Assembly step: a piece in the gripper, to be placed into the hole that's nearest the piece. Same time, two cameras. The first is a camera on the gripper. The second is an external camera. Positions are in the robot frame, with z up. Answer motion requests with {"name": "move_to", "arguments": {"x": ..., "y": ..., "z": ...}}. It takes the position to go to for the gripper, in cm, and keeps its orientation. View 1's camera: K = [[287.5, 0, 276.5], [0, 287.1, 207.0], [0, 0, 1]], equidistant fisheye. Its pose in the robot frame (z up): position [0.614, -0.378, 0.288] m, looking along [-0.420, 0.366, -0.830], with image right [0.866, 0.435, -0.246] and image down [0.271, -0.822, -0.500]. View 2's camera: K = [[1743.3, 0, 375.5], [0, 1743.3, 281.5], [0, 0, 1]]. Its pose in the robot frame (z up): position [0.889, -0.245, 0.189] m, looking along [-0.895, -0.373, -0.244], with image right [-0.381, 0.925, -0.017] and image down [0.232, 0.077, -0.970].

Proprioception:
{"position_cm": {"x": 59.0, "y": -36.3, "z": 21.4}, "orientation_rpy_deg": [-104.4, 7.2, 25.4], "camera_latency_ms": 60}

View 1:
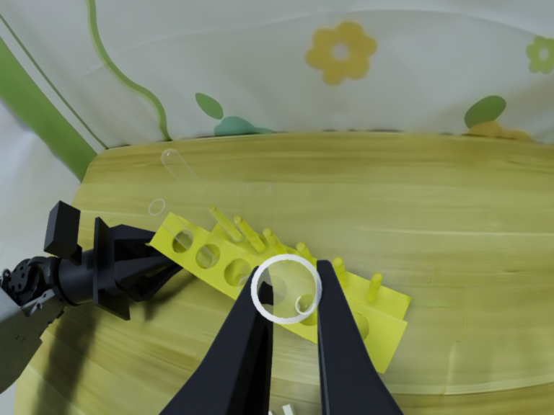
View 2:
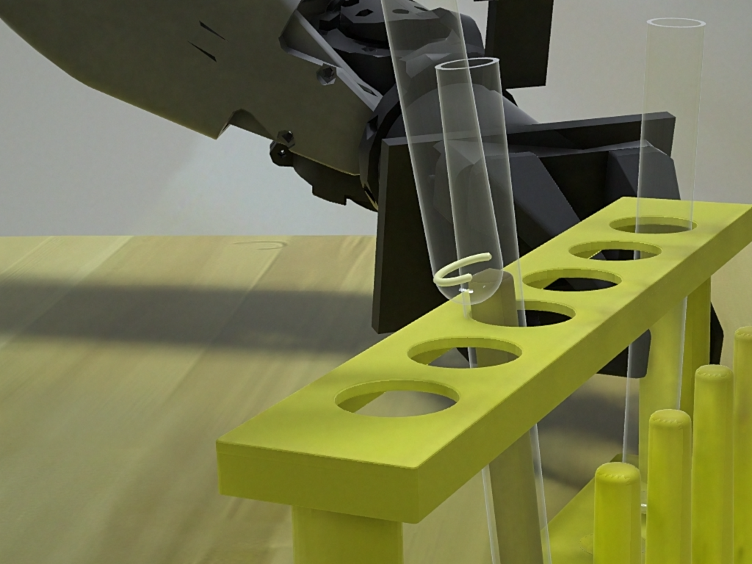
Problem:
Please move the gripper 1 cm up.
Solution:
{"name": "move_to", "arguments": {"x": 59.0, "y": -36.3, "z": 22.4}}
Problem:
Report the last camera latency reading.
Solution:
60 ms
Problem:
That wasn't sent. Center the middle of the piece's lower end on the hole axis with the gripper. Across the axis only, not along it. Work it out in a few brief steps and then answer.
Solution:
Now at {"x": 59.0, "y": -36.3, "z": 21.4}
Move by {"x": 0.2, "y": -0.1, "z": 0.0}
x: 59.0 + 0.2 = 59.2
y: -36.3 - 0.1 = -36.4
z: 21.4 + 0.0 = 21.4
So: {"name": "move_to", "arguments": {"x": 59.2, "y": -36.4, "z": 21.4}}
